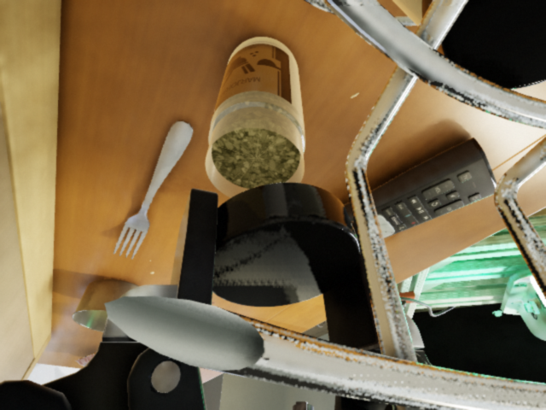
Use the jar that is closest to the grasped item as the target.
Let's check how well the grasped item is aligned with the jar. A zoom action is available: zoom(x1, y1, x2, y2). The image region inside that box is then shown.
zoom(150, 50, 420, 320)
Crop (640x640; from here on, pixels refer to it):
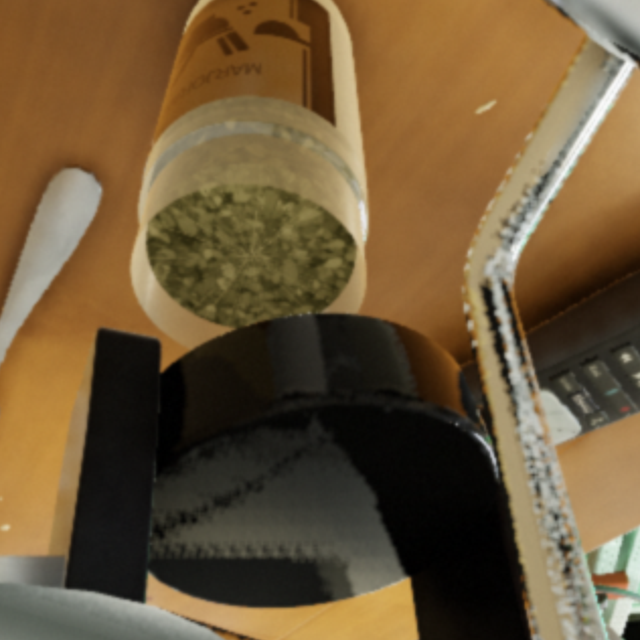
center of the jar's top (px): [251, 256]
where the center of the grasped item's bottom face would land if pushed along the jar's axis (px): [302, 243]

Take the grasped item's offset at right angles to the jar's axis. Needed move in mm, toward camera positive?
-3.3 mm

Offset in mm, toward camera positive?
3.3 mm
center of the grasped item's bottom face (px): [301, 440]
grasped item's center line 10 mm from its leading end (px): [313, 505]

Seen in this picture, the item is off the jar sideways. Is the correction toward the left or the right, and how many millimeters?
Toward the left, 8.7 mm

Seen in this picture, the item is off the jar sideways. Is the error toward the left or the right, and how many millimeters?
Toward the right, 8.7 mm
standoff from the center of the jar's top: 41.8 mm
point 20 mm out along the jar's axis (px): [244, 337]
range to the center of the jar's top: 12.3 cm

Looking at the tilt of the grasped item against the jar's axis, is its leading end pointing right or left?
left

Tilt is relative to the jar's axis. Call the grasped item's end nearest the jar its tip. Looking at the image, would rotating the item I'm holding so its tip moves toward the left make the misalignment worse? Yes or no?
Yes
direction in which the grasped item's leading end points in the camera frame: [-0.14, -0.71, 0.69]
